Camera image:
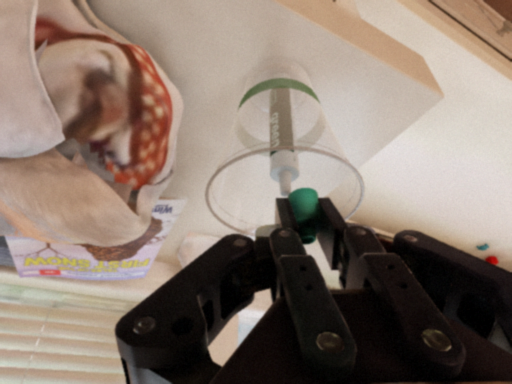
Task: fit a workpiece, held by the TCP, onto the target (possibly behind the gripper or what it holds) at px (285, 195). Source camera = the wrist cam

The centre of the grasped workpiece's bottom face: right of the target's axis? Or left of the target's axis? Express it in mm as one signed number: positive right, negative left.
9

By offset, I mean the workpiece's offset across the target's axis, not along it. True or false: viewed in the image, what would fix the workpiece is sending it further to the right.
False

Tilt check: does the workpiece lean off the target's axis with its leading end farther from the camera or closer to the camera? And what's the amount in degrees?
0°

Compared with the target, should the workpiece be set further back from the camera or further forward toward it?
Further back

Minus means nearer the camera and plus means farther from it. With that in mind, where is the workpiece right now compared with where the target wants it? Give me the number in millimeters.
-2 mm
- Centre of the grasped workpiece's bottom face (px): (302, 196)
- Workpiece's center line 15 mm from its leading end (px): (304, 219)
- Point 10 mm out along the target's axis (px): (286, 210)
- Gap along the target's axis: 3 mm
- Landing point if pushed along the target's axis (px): (301, 192)
